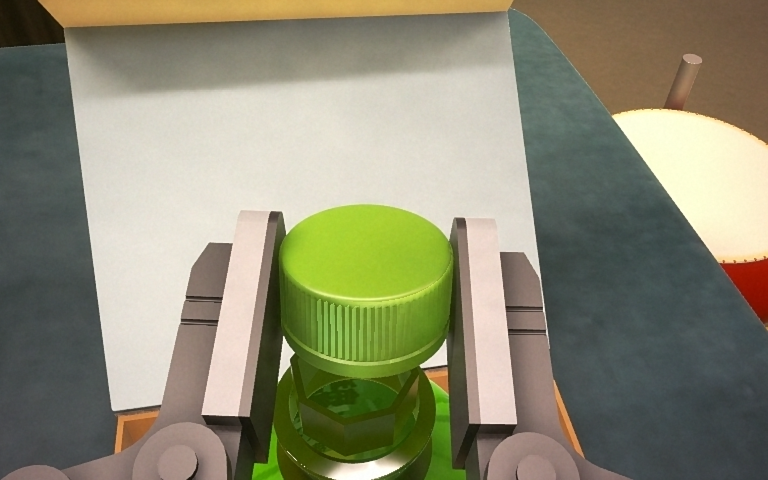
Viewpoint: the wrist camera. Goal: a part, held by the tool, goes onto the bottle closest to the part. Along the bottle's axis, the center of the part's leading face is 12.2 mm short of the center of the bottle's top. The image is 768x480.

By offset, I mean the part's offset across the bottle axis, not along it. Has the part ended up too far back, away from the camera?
Yes

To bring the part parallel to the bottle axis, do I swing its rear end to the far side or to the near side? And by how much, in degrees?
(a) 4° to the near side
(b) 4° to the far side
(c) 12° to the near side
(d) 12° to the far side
c

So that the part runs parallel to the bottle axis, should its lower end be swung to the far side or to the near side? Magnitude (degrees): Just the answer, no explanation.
Far side, 12°

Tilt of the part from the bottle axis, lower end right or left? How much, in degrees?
0°
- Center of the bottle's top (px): x=354, y=366
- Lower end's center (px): x=365, y=318
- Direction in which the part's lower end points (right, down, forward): [-0.02, 0.83, 0.56]
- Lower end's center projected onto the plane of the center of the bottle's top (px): x=365, y=356
